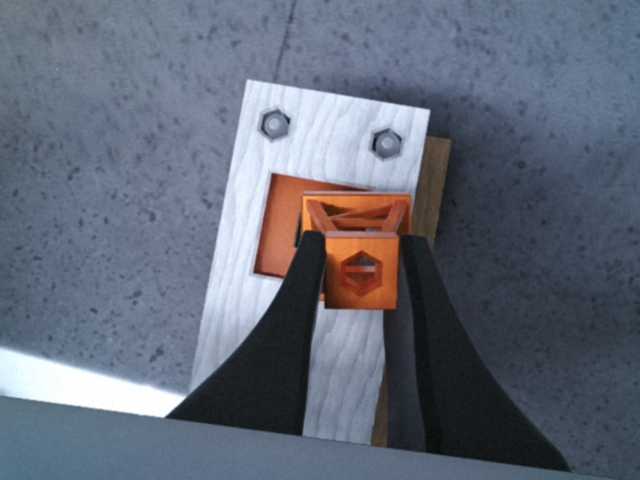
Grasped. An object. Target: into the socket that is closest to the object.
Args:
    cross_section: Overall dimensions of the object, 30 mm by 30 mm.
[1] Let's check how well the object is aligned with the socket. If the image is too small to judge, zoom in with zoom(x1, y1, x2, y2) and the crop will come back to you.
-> zoom(220, 30, 580, 390)
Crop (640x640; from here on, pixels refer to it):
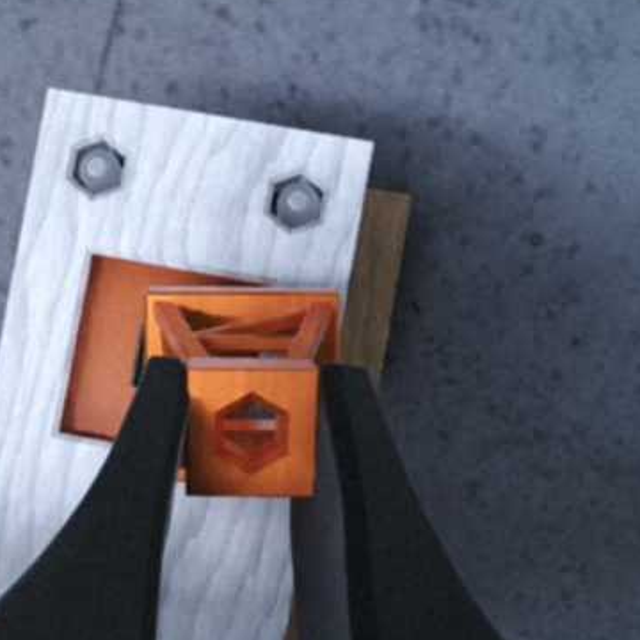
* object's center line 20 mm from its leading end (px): (244, 403)
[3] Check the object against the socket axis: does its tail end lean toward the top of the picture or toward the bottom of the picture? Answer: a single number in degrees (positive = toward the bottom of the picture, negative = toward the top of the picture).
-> +11.9
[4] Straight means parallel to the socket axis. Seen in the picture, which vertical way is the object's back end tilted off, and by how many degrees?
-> Down, 11.9°
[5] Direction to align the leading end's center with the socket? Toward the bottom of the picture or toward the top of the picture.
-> up
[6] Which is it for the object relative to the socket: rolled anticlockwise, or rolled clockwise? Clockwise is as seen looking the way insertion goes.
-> anticlockwise
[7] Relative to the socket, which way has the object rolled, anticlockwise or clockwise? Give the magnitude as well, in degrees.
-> 9.7 degrees anticlockwise
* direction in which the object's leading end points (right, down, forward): [0.01, -0.16, 0.99]
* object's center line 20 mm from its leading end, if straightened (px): (236, 374)
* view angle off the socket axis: 5.2 degrees
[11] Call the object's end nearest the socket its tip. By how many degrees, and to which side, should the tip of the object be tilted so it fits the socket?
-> 3.2° to the right
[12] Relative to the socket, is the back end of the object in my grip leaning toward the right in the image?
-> Yes
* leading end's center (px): (238, 379)
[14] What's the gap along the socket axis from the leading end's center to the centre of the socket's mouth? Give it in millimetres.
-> Unclear from nearly end-on: probably 2 to 25 mm. A side view would settle it.
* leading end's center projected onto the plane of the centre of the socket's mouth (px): (239, 381)
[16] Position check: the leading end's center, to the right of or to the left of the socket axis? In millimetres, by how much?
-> 13 mm right
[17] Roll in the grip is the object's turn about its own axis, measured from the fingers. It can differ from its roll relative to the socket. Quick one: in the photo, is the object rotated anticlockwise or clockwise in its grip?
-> It's rotated anticlockwise in its grip.
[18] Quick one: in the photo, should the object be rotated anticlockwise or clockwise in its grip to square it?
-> It should be rotated clockwise in its grip.
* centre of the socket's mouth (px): (164, 358)
